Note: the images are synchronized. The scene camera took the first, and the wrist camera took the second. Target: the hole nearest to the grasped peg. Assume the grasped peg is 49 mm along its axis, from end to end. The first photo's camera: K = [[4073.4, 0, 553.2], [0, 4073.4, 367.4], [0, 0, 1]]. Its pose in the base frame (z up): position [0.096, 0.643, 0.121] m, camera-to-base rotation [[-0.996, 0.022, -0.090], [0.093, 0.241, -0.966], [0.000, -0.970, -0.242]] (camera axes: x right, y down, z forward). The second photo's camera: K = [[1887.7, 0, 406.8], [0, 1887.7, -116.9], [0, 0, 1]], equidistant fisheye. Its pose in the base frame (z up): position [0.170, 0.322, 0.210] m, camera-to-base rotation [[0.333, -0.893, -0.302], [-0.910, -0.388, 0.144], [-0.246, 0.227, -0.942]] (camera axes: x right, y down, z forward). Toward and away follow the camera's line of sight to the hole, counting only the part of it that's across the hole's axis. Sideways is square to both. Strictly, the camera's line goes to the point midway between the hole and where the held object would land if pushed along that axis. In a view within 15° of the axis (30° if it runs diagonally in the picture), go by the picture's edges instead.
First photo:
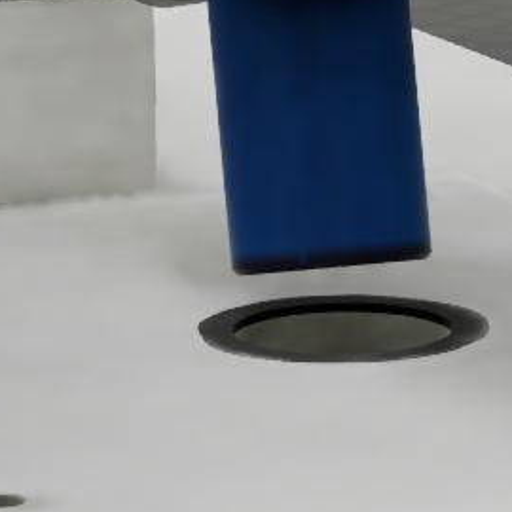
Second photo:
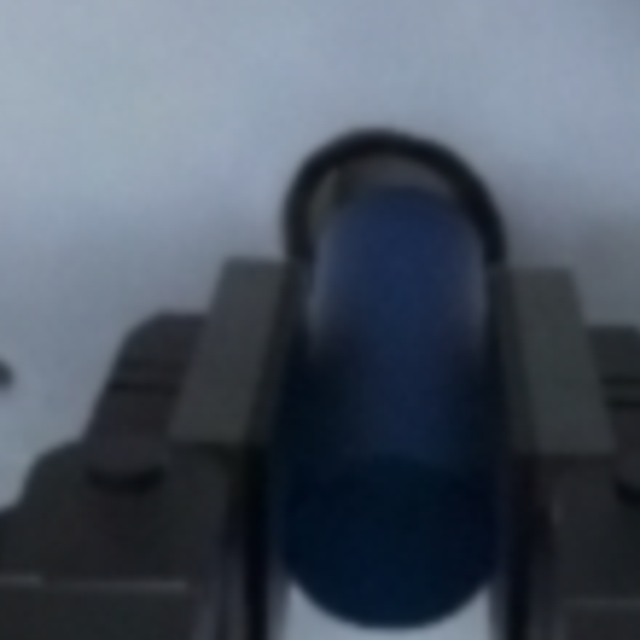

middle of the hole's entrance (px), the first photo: (342, 328)
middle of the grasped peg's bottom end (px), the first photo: (332, 267)
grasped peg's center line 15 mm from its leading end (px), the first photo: (314, 74)
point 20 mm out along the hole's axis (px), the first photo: (339, 72)
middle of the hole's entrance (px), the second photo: (391, 237)
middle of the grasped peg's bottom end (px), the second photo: (400, 258)
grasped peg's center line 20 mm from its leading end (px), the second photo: (396, 358)
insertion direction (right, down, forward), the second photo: [0.25, -0.23, 0.94]
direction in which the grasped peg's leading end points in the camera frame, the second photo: [0.01, -0.25, 0.97]
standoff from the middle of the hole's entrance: 4 mm
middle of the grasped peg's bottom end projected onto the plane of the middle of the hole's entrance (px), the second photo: (411, 240)
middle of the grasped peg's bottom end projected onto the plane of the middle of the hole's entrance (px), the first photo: (333, 322)
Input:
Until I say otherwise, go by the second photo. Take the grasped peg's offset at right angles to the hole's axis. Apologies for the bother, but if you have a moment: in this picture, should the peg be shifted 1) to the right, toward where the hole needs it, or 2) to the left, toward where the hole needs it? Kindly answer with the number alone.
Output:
2
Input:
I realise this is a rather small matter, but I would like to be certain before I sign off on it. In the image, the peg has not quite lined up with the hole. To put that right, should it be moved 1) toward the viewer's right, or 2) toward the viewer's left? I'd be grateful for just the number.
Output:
2
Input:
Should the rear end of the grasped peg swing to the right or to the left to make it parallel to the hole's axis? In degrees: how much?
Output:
12° left
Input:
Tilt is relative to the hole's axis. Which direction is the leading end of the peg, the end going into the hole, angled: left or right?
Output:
left
